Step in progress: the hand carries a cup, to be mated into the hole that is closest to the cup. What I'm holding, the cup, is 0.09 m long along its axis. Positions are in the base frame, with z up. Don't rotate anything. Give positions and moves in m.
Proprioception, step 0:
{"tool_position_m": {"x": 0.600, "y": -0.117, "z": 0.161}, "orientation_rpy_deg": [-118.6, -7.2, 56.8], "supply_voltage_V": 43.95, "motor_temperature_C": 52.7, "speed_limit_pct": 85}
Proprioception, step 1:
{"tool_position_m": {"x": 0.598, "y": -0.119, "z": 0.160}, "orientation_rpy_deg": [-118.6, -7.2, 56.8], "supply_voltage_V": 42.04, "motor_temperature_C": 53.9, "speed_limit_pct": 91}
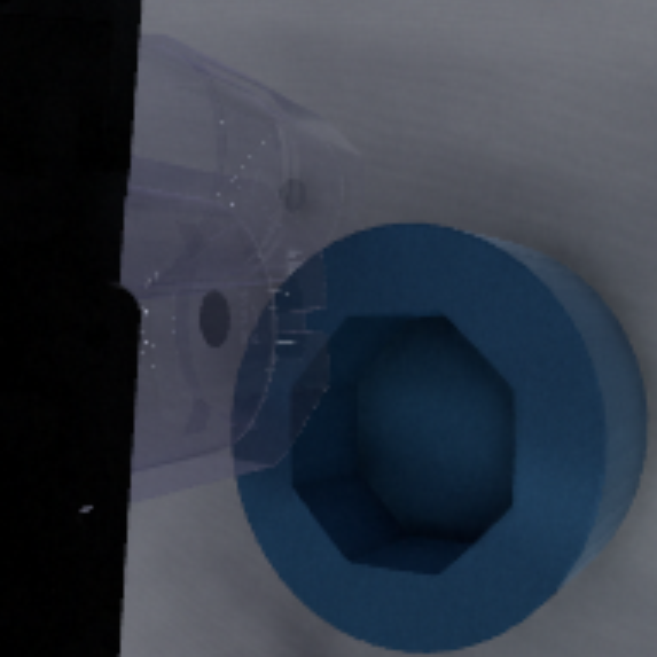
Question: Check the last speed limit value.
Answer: 91%
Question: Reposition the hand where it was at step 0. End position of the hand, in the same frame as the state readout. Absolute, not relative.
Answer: {"x": 0.600, "y": -0.117, "z": 0.161}
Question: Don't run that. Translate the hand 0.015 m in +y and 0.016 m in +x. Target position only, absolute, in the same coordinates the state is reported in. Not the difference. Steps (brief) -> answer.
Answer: Now at {"x": 0.598, "y": -0.119, "z": 0.160}
Move by {"x": 0.016, "y": 0.015, "z": 0.000}
x: 0.598 + 0.016 = 0.614
y: -0.119 + 0.015 = -0.104
z: 0.160 + 0.000 = 0.160
Answer: {"x": 0.614, "y": -0.104, "z": 0.160}
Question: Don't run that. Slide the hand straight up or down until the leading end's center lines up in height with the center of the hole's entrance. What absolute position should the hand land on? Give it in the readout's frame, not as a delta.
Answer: {"x": 0.598, "y": -0.119, "z": 0.101}
